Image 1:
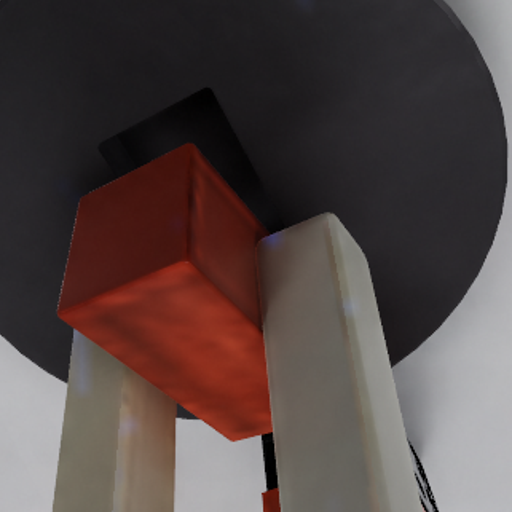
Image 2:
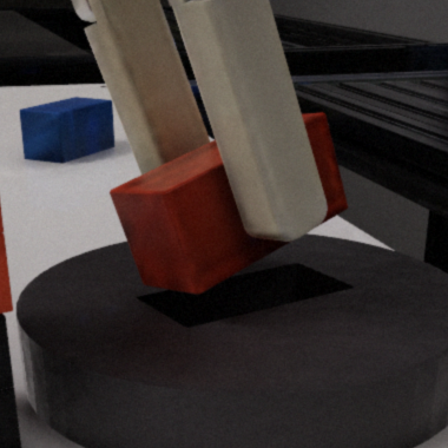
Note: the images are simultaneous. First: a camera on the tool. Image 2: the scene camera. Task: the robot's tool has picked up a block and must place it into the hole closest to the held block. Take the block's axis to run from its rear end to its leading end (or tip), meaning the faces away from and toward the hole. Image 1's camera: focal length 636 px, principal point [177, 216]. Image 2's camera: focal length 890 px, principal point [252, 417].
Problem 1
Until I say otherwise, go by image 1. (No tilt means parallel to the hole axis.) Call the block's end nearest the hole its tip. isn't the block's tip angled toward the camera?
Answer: yes
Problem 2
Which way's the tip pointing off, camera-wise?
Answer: Toward the camera.
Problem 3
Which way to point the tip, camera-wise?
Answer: Away from the camera.
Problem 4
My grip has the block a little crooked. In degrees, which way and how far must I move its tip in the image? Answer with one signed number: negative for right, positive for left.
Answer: 2°
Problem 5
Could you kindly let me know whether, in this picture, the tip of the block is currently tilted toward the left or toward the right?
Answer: The tip is tilted toward the right.
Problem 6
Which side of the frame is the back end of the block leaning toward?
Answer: Left
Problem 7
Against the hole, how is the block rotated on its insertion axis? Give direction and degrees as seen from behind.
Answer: Anticlockwise 5°
